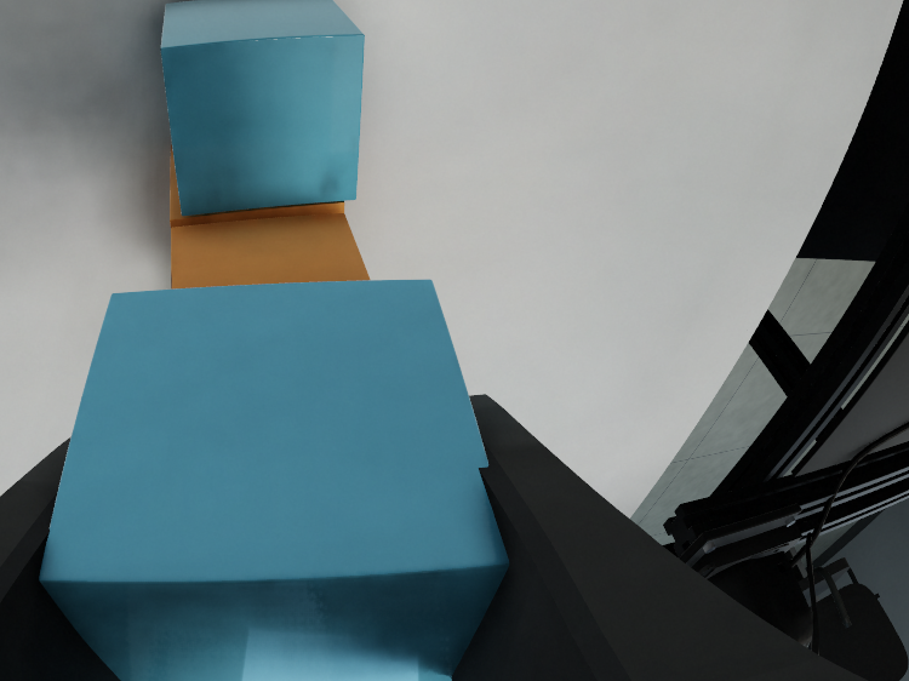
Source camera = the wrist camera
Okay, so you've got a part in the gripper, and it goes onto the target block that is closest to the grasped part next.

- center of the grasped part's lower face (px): (277, 396)
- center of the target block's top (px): (267, 128)
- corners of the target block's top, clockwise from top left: (158, 47), (366, 33), (357, 201), (180, 218)
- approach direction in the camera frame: [-0.16, -0.75, 0.64]
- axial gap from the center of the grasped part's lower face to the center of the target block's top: 63.9 mm
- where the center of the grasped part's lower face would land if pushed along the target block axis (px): (239, 178)
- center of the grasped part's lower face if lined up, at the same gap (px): (323, 332)
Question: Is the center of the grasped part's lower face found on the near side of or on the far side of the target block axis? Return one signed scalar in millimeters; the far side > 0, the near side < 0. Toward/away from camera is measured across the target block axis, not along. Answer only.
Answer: 10.5
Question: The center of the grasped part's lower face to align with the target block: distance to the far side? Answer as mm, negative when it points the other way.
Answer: -10.5
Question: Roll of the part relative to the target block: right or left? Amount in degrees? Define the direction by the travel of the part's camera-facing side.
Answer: left, 1°
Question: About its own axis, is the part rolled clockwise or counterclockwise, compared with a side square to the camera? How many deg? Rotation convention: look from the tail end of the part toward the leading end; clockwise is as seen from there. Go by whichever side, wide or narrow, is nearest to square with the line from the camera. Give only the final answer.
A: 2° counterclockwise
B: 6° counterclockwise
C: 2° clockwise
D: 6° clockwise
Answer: A
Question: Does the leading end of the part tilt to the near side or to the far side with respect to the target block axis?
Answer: far side
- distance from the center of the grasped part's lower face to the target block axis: 13.2 mm
